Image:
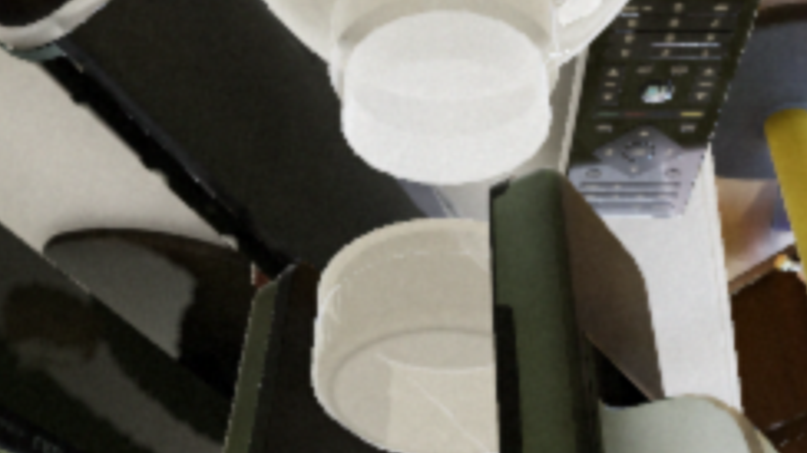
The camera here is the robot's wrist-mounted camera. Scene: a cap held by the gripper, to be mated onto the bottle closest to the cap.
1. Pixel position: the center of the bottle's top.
(445, 126)
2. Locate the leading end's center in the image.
(447, 302)
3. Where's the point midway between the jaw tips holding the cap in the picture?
(445, 270)
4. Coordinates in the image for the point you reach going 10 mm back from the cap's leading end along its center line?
(445, 384)
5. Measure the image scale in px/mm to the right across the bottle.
9.5
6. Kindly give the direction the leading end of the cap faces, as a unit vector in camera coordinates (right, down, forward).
[0.04, -0.66, 0.75]
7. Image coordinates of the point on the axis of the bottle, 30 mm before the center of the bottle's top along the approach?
(449, 405)
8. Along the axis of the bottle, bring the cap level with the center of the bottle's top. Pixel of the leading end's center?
(445, 200)
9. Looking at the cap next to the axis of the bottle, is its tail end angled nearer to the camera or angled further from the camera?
Nearer
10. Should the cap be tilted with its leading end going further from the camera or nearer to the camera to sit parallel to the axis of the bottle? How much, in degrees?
9 degrees nearer
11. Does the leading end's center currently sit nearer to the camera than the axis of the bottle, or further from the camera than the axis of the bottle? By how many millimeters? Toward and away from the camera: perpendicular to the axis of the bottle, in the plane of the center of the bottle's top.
14 mm further
